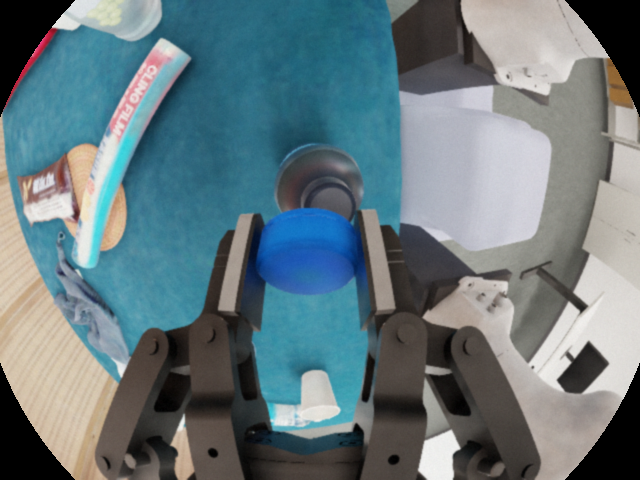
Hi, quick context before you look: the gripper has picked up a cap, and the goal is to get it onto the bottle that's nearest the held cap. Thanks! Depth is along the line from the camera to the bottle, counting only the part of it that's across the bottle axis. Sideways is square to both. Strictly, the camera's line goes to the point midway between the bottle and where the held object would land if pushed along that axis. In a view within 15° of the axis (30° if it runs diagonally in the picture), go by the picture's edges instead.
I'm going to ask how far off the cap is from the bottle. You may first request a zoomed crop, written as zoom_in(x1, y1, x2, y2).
zoom_in(220, 160, 400, 340)
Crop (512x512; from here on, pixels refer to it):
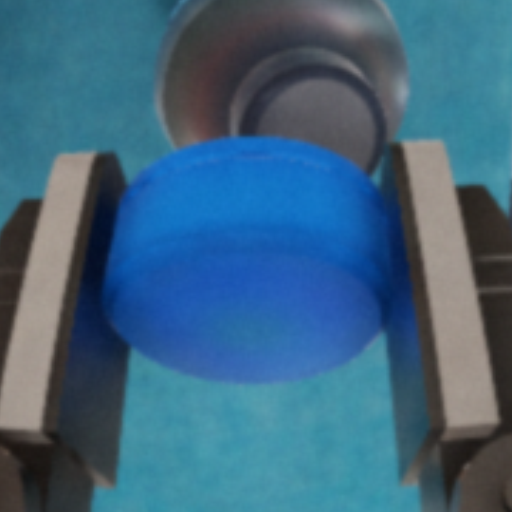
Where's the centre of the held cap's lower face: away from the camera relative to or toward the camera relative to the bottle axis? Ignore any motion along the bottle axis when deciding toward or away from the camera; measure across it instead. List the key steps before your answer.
Leading end at (251,228), bottle at (315,141)
Gap along the axis ≈ 35.5 mm
Pushed straight on, it lands at (233,141)
Its miss has a component of 29.7 px toward the camera
Scale that way ≈ 5.29 px/mm
Offset = 29.7 / 5.29 = 5.6 mm
=> Toward
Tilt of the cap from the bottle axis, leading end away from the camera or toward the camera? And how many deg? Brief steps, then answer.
Leading end at (251,228)
10 mm back along its center line: (250,293)
If it were straight, that would be at (260,265)
The difference has a component of 26.5 px away from the camera
At about 7.42 px/mm, that's 26.5 / 7.42 = 3.6 mm
Its back end leans asin(3.6 / 10) = 21° that way, so its leading end points toward the camera
=> Toward, 21°
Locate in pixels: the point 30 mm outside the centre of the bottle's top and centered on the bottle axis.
(354,208)
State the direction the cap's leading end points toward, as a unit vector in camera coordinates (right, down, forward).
[-0.02, -0.77, 0.64]
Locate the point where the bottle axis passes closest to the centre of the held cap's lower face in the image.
(363,225)
